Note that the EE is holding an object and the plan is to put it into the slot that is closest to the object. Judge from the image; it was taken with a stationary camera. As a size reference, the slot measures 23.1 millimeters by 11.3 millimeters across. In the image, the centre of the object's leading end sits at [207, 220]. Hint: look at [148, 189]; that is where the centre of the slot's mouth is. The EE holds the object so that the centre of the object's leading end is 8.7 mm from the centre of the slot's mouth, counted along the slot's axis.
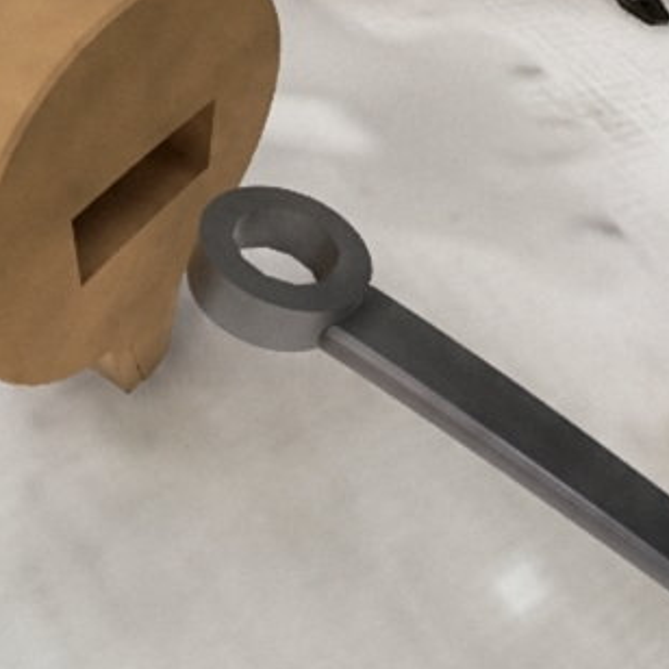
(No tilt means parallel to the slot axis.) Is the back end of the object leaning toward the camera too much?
No

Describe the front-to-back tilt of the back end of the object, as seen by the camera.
Leaning away from the camera

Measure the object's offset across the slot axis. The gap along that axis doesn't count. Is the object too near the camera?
Yes

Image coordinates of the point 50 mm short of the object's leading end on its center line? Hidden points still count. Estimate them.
[620, 492]

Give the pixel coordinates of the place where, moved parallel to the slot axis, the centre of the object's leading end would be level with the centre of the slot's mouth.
[140, 181]

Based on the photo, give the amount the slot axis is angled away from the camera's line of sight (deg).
64°

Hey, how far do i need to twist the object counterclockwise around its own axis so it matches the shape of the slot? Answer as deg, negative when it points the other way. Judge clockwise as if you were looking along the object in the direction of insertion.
+13

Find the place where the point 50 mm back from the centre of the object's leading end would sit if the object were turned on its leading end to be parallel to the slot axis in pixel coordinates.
[626, 497]

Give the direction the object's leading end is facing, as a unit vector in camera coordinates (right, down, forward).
[-0.83, -0.55, 0.06]
